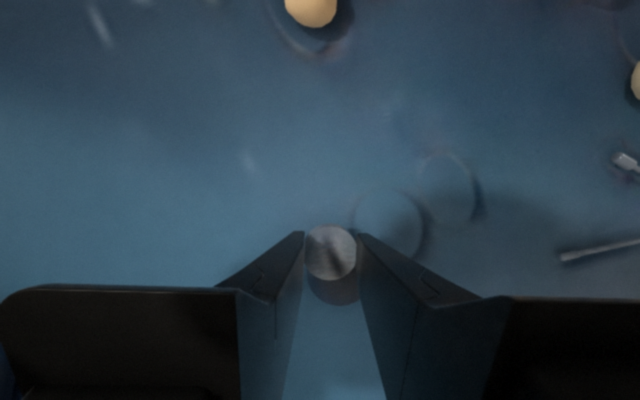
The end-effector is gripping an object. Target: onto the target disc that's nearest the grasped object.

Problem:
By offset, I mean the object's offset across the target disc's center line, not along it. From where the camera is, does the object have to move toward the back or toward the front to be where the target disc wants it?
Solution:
back

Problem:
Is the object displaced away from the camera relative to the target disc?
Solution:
No

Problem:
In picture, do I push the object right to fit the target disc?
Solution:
Yes
